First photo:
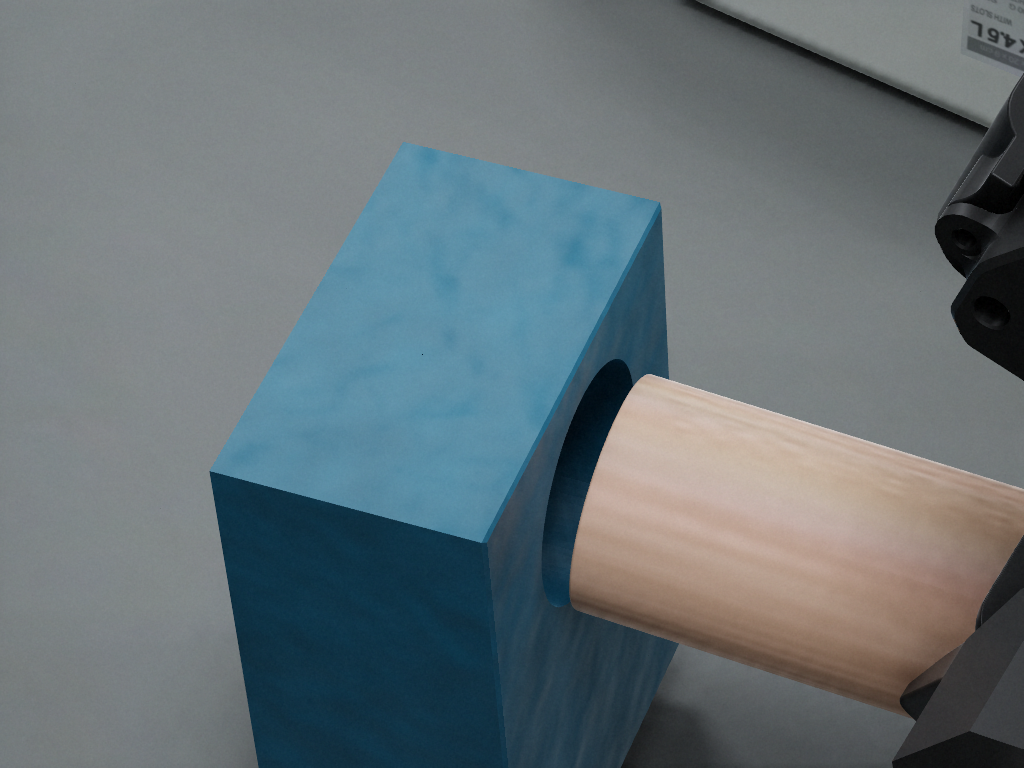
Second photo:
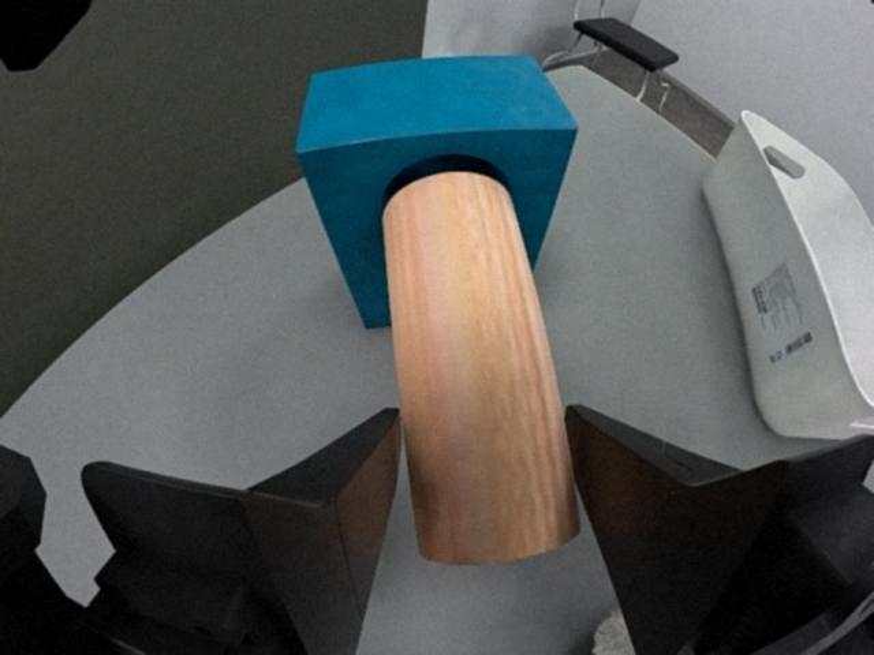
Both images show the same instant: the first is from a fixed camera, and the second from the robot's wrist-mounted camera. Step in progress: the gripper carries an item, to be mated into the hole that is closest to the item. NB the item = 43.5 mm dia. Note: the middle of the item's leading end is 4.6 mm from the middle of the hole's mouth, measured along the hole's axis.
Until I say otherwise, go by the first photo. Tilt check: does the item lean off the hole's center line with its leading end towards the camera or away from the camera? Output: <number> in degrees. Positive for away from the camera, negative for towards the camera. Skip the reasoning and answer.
-4
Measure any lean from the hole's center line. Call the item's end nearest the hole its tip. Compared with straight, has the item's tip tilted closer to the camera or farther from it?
Closer to the camera.
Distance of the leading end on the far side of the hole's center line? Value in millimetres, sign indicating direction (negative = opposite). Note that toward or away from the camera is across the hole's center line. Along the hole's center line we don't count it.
0.0
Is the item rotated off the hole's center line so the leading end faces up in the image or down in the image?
up
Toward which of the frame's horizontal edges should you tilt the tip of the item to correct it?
Toward the bottom edge
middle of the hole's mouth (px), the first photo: (588, 483)
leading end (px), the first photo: (612, 491)
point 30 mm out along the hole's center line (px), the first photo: (749, 524)
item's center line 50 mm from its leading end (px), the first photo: (882, 577)
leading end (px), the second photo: (447, 215)
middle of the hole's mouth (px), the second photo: (446, 204)
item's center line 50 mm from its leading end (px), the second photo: (472, 359)
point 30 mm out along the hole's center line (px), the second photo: (460, 277)
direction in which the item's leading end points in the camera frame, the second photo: [-0.13, -0.93, 0.34]
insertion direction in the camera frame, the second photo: [-0.12, -0.90, 0.42]
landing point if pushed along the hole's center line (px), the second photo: (445, 205)
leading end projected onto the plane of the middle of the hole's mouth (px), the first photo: (588, 485)
